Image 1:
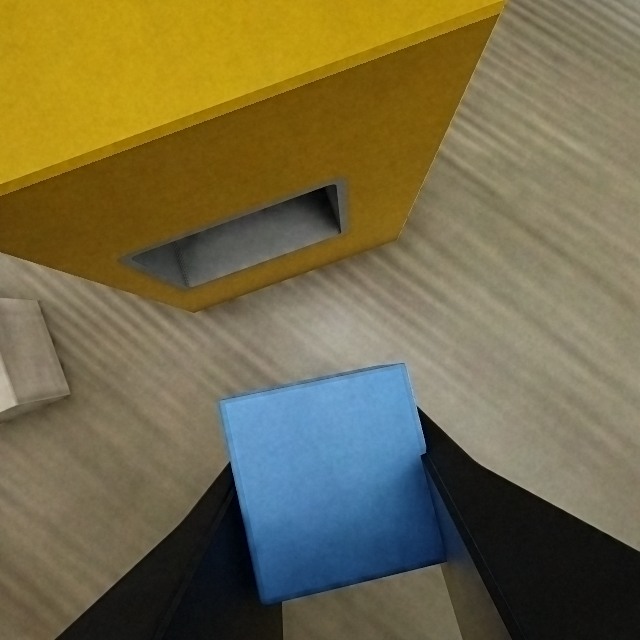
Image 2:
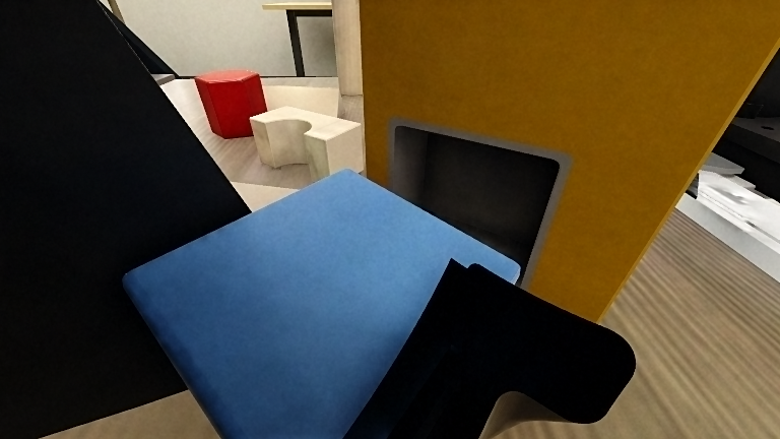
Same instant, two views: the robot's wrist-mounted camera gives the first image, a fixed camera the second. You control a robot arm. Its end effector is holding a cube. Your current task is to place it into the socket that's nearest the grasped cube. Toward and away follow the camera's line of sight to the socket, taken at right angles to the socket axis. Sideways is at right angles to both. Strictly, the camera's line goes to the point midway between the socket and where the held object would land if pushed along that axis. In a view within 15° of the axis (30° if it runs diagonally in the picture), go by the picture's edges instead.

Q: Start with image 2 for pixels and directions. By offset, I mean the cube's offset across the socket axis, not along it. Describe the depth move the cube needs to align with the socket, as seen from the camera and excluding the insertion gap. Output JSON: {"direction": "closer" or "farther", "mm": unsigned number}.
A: {"direction": "farther", "mm": 4.3}

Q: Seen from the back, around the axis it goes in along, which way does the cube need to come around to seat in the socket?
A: Counterclockwise

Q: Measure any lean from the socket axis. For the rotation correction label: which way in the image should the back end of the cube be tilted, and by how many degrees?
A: Right, 8°

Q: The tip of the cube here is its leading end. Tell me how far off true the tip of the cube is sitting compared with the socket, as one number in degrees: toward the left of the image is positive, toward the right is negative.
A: -8°

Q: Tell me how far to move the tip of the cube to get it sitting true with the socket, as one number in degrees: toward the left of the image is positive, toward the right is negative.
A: 8°

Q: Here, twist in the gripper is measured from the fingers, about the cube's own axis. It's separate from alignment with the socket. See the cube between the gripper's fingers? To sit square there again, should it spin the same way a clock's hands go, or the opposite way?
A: It should spin the opposite way to a clock's hands, by 9°.
